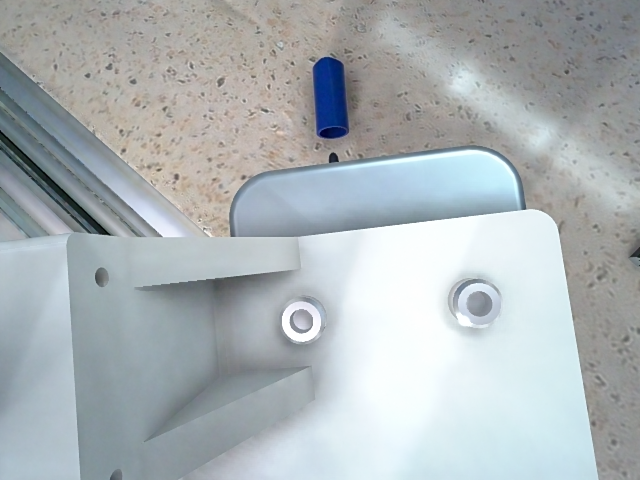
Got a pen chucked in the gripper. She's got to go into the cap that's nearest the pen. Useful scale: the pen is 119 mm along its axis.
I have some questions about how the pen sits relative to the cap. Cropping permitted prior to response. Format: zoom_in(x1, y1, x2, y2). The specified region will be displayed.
zoom_in(280, 80, 380, 180)
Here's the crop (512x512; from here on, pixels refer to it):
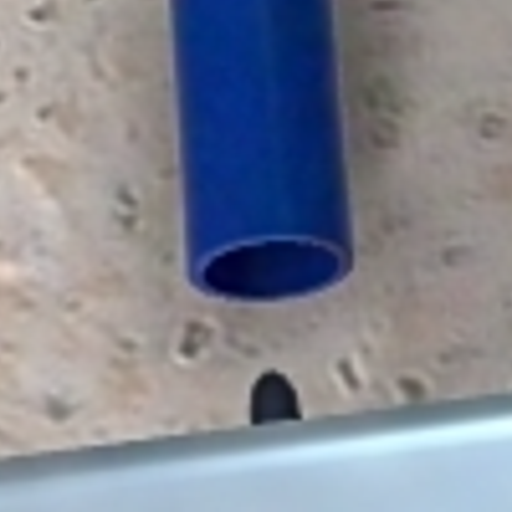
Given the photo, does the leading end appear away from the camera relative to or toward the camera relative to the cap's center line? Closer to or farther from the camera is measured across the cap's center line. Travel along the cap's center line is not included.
toward
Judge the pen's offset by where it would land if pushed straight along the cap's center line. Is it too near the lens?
Yes
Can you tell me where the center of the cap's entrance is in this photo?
[270, 270]
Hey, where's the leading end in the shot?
[270, 370]
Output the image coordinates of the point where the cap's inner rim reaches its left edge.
[202, 276]
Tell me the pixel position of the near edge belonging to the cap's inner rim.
[269, 242]
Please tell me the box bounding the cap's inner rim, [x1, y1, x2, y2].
[202, 241, 339, 296]
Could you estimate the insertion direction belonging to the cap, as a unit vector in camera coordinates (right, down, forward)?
[-0.07, -0.99, 0.10]
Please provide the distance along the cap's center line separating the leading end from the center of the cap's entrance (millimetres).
12.3 mm
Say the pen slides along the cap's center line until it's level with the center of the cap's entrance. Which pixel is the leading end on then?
[260, 233]
